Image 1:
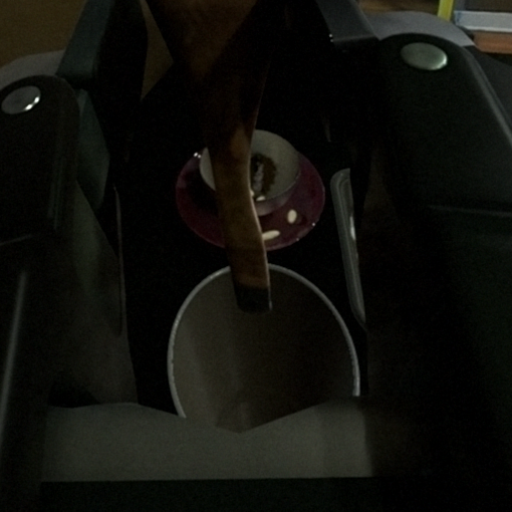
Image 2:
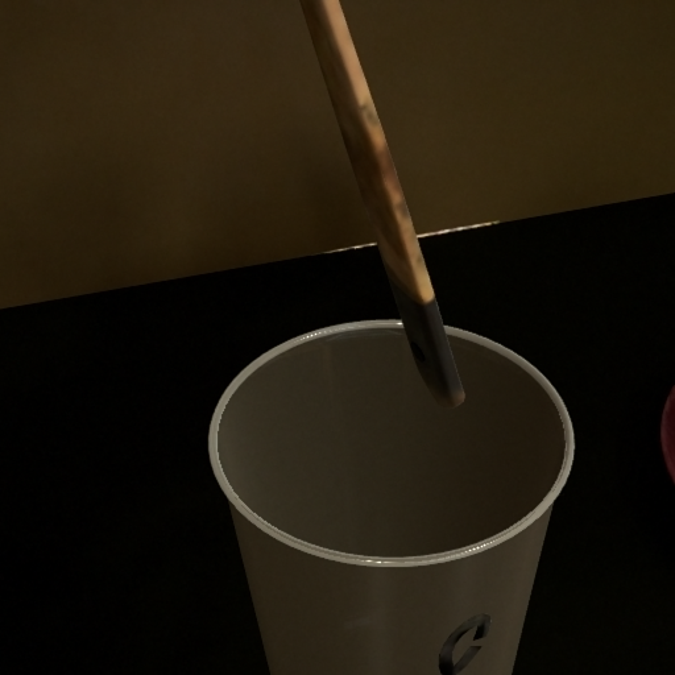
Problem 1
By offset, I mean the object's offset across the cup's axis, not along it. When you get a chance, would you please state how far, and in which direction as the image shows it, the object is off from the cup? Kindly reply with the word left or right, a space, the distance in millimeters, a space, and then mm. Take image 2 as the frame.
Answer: right 15.2 mm
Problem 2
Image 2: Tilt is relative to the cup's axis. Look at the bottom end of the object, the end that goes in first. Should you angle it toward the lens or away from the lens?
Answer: toward
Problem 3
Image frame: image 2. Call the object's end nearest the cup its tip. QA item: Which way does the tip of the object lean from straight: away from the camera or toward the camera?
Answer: The tip leans 9° away from the camera.
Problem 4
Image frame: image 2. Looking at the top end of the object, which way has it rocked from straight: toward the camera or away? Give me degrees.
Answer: Toward the camera, 9°
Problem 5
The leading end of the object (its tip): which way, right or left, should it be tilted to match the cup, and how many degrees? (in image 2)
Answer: Left, 13°
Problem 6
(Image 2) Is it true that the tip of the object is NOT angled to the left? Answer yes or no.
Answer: yes
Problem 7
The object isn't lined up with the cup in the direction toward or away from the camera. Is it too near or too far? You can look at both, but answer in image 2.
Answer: Too far
